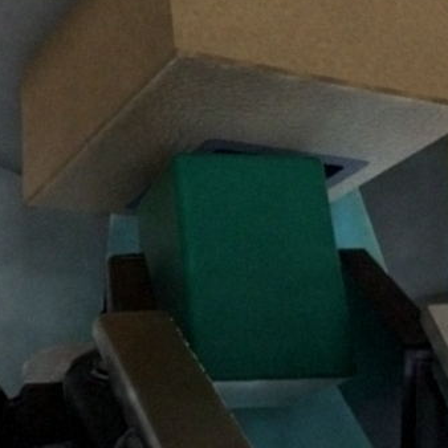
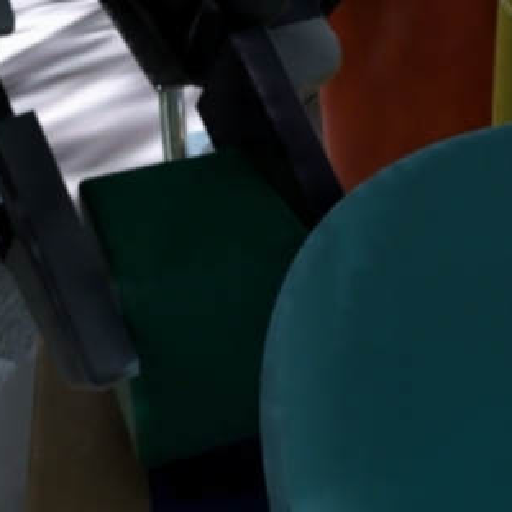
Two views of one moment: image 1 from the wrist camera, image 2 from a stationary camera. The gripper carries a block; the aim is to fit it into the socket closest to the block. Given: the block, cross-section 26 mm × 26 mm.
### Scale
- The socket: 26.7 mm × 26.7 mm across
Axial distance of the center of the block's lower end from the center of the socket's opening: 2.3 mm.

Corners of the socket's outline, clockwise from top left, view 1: [145, 204], [216, 147], [347, 166], [266, 217]
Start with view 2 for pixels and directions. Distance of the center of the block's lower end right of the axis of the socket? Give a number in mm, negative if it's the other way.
-8
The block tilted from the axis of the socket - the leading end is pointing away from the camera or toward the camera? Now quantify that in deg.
0°
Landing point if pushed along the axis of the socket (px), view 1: [223, 169]
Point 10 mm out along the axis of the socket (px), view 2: [247, 372]
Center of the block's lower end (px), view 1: [225, 182]
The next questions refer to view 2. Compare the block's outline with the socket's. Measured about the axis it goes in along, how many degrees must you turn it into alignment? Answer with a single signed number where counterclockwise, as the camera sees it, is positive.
-12 degrees
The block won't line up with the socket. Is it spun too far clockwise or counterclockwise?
It's spun 12° too far counterclockwise.
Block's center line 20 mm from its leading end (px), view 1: [238, 295]
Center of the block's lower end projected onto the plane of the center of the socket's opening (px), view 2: [196, 394]
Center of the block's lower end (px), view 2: [196, 384]
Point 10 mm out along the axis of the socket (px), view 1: [249, 238]
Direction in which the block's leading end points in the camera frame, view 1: [-0.07, -0.90, 0.42]
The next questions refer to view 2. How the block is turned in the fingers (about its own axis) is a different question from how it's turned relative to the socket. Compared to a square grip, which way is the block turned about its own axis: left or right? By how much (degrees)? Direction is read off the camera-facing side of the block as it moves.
10° left
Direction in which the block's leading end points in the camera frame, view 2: [0.05, 0.84, 0.54]
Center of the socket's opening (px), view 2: [247, 416]
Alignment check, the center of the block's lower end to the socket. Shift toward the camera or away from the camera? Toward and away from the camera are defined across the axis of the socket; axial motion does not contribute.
Toward
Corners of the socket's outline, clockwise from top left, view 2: [157, 364], [308, 345], [355, 478], [173, 502]
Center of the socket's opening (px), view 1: [243, 186]
